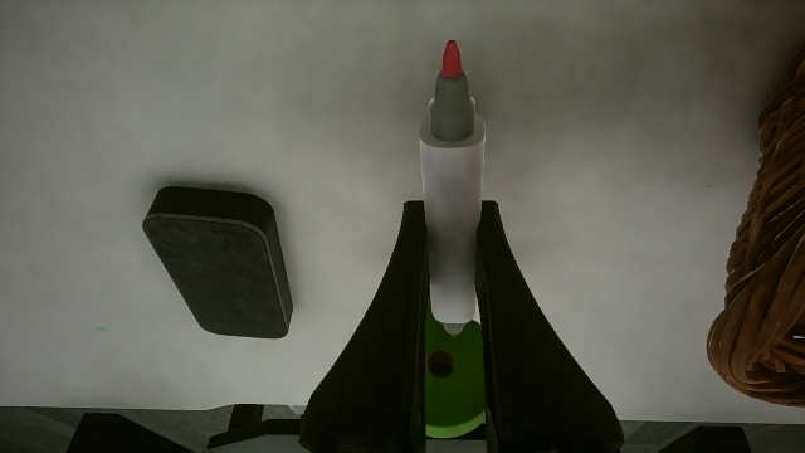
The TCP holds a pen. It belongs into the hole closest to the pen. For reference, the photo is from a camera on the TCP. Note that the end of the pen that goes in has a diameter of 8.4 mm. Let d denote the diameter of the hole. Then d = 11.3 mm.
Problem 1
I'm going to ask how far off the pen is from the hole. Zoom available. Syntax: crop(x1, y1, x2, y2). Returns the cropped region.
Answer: crop(410, 280, 540, 410)
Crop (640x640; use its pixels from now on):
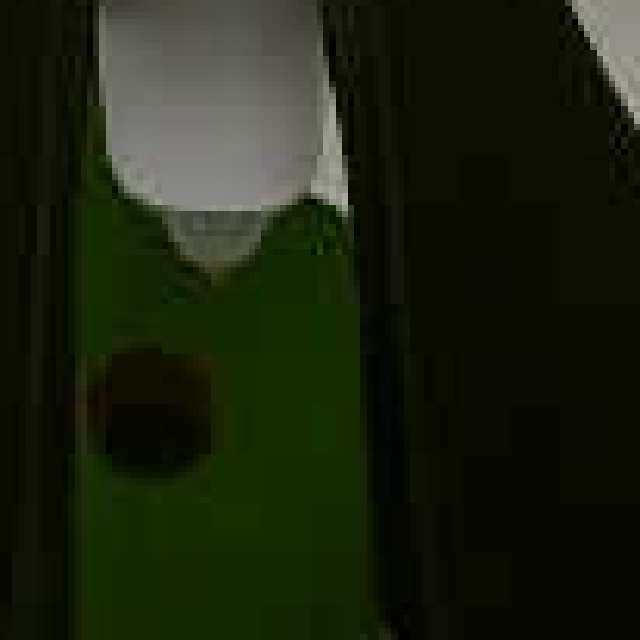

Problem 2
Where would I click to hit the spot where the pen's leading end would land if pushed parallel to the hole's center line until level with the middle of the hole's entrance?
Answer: [216, 340]

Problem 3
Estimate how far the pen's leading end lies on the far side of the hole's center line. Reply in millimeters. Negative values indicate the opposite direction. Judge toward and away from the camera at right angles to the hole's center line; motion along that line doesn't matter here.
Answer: 6

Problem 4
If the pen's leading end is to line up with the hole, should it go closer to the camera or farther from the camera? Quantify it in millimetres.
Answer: Closer, 6 mm

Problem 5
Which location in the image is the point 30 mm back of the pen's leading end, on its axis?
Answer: [214, 68]

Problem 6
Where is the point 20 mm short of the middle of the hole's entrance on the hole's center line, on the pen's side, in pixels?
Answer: [145, 314]

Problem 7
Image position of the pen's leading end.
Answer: [216, 279]

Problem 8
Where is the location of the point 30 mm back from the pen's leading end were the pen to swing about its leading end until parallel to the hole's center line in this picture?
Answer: [216, 105]

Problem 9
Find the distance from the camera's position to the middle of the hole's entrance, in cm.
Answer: 20.2 cm

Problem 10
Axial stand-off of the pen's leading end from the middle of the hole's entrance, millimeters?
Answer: 13 mm

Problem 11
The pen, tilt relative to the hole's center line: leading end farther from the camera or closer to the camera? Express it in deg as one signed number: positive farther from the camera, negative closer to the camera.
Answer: -5.9

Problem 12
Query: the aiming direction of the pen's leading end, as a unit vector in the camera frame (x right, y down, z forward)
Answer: [0.08, 0.69, 0.72]

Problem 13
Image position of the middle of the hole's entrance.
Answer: [151, 410]
